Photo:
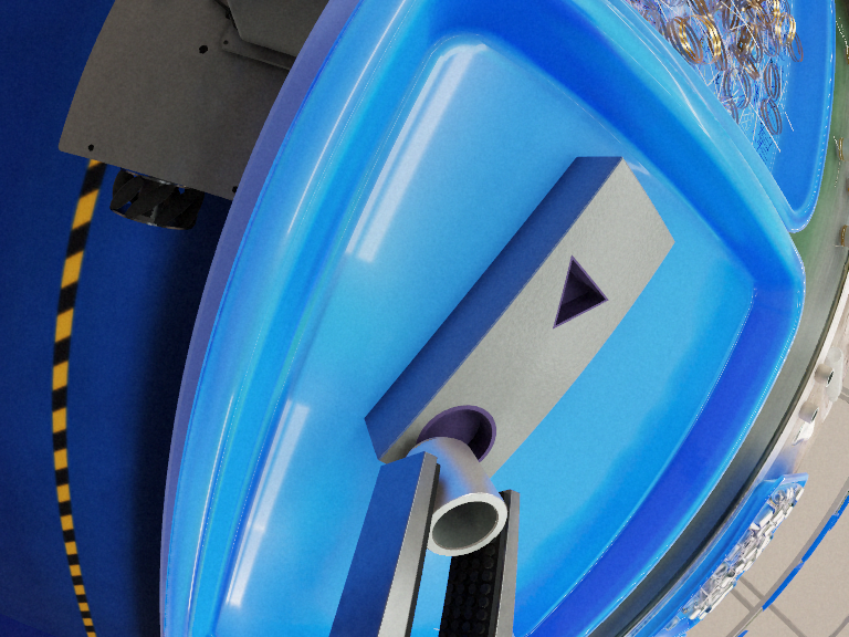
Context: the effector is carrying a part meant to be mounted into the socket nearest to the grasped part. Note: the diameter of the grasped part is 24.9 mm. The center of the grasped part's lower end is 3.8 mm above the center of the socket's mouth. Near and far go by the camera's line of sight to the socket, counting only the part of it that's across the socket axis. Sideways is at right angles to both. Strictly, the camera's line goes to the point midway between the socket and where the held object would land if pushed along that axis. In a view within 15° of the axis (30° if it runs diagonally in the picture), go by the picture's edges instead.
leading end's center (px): [434, 462]
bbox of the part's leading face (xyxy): [403, 436, 464, 486]
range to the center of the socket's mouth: 14.1 cm
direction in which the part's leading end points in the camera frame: [-0.25, -0.29, 0.92]
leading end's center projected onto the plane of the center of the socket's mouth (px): [431, 456]

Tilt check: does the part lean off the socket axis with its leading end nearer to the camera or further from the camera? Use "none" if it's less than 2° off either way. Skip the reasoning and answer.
further

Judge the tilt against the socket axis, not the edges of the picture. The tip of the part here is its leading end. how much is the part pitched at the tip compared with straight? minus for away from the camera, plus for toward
-3°

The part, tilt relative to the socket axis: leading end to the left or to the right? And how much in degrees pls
right, 1°

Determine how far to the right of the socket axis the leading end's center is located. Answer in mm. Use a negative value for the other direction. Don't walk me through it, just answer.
-9.9
